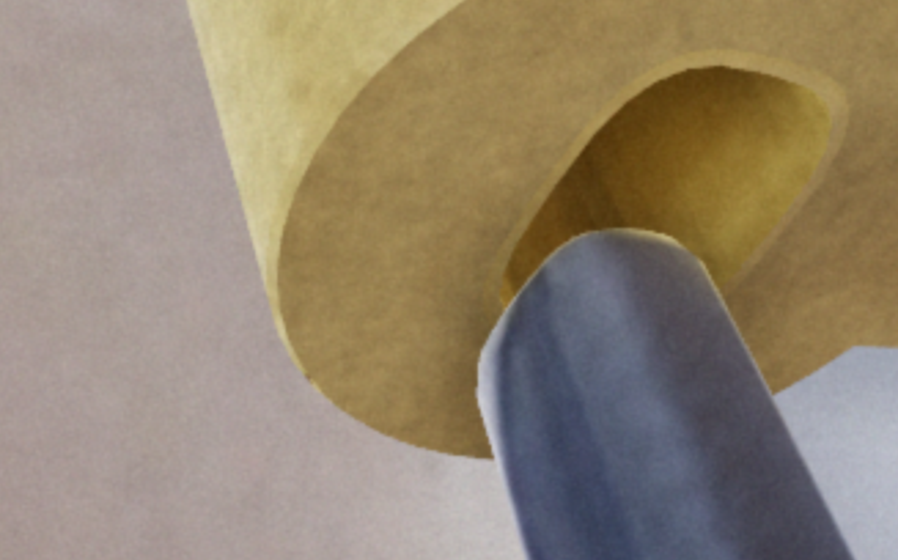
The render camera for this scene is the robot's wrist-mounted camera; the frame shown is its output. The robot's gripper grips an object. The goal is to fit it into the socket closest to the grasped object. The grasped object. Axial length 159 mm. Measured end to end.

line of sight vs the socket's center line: 52 degrees
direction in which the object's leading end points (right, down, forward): [-0.31, -0.71, 0.64]
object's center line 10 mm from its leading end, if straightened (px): [639, 452]
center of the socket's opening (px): [664, 212]
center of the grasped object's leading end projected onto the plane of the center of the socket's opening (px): [557, 255]
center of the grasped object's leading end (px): [567, 278]
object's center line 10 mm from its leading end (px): [640, 460]
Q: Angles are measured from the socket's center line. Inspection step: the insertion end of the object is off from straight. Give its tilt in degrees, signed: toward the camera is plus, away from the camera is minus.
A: 4°
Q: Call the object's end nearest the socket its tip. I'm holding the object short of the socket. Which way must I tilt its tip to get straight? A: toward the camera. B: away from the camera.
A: B
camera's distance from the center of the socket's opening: 9.1 cm
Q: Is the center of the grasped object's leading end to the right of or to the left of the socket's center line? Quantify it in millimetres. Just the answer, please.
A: left, 5.4 mm
